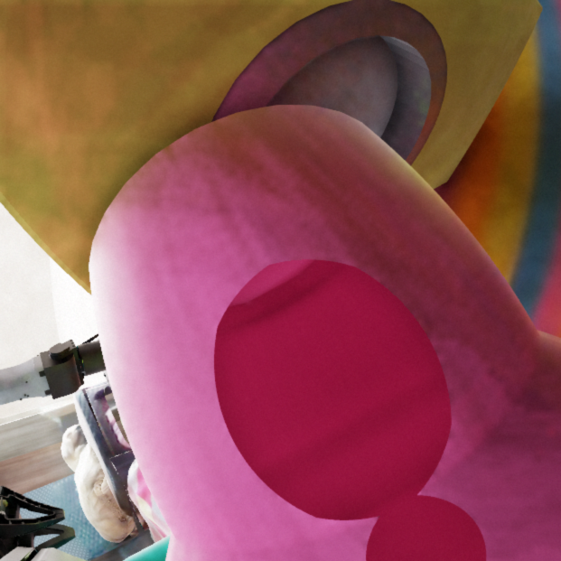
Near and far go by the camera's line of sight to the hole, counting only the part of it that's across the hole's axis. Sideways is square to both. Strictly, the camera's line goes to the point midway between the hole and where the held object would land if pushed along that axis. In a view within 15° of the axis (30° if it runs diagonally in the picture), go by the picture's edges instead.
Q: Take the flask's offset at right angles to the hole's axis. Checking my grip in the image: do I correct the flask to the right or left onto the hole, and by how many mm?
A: Right, 28 mm
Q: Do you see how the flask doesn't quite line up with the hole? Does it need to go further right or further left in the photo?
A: It needs to go further right.
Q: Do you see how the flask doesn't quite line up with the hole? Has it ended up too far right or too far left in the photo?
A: It's ended up too far left.
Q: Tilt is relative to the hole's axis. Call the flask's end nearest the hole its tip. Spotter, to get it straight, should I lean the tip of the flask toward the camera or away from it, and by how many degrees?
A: Toward the camera, 6°
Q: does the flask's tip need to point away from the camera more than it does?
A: no
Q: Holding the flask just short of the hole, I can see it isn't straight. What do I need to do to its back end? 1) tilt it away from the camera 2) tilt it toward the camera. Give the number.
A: 1
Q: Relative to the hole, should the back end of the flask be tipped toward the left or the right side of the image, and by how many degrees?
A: Toward the right side, 6 degrees
